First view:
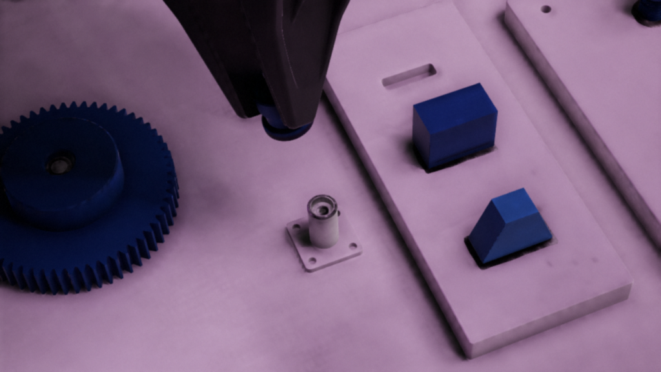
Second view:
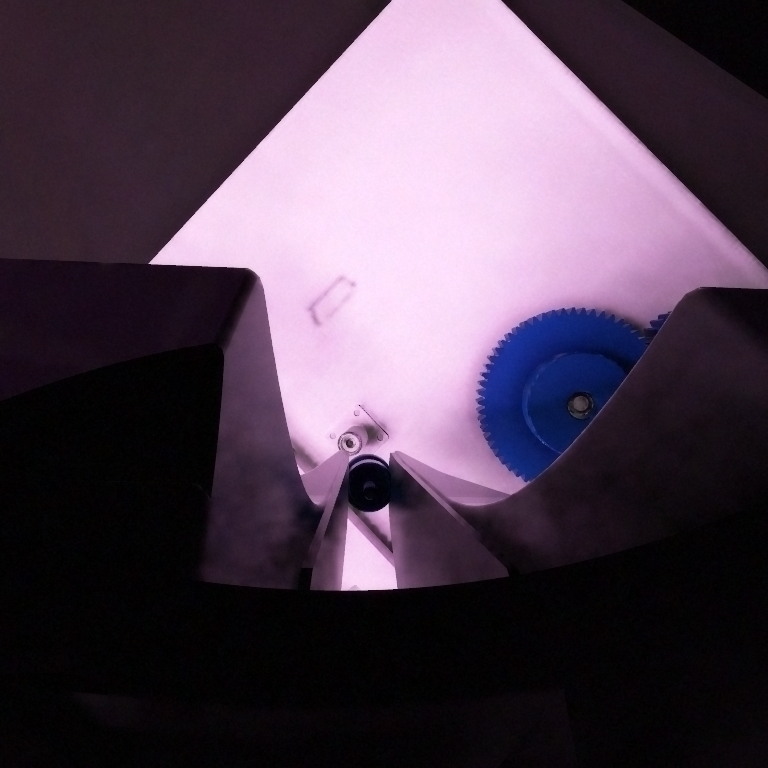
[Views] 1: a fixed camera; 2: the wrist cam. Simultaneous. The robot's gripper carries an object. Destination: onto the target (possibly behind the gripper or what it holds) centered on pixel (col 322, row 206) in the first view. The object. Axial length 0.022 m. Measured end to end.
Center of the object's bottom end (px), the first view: [289, 121]
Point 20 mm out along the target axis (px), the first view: [319, 161]
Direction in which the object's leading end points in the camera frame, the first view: [0.22, 0.57, 0.79]
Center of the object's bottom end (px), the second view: [367, 477]
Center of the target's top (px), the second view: [349, 444]
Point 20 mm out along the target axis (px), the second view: [338, 456]
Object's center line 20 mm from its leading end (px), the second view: [370, 491]
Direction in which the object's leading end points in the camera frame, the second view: [-0.07, 0.02, 1.00]
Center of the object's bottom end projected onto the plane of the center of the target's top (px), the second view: [378, 457]
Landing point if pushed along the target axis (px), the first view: [295, 184]
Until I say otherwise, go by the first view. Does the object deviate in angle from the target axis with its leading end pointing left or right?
Right
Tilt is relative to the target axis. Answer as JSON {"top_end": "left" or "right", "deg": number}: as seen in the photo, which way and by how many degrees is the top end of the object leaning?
{"top_end": "left", "deg": 11}
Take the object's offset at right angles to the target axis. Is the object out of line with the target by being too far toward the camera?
No
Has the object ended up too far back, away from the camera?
Yes
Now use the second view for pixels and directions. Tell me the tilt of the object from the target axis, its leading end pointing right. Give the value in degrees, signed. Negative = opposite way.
-10
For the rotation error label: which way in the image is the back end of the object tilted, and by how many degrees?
Right, 10°
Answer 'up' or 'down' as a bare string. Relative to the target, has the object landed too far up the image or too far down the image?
down
